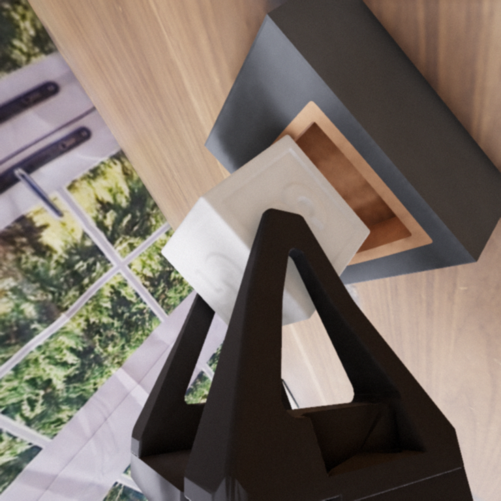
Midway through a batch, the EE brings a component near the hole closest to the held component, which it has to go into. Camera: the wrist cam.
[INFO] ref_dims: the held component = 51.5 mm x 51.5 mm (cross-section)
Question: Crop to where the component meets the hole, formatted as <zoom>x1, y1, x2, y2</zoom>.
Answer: <zoom>180, 10, 470, 300</zoom>
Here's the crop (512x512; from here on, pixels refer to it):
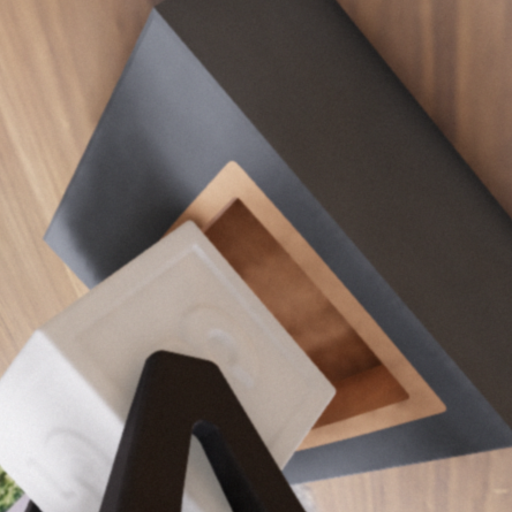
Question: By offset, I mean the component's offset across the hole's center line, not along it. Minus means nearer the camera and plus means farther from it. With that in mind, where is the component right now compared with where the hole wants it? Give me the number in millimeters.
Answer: +6.8 mm
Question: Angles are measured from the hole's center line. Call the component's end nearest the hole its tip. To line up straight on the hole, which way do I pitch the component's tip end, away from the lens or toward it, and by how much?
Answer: Toward the lens, 11°
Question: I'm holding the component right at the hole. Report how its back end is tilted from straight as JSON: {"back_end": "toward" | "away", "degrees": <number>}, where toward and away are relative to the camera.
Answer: {"back_end": "toward", "degrees": 11}
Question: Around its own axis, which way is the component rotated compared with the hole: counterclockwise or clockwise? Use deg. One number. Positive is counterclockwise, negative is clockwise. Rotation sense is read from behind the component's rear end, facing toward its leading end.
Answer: 1
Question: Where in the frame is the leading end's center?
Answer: (201,353)
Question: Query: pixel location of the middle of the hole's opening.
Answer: (249,344)
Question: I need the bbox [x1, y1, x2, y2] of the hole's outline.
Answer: [129, 192, 414, 445]
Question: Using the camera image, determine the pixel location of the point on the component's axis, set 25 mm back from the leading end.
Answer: (146,407)
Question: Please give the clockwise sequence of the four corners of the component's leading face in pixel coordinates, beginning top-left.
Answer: (192,216), (340,389), (208,455), (94,325)
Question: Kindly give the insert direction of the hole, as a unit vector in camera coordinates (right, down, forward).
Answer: [0.63, -0.66, 0.40]
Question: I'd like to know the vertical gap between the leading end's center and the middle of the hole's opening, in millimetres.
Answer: 7.3
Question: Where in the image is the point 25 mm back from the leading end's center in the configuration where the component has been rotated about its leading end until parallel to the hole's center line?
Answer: (141,417)
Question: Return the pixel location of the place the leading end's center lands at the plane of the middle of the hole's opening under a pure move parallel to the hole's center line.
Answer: (217,336)
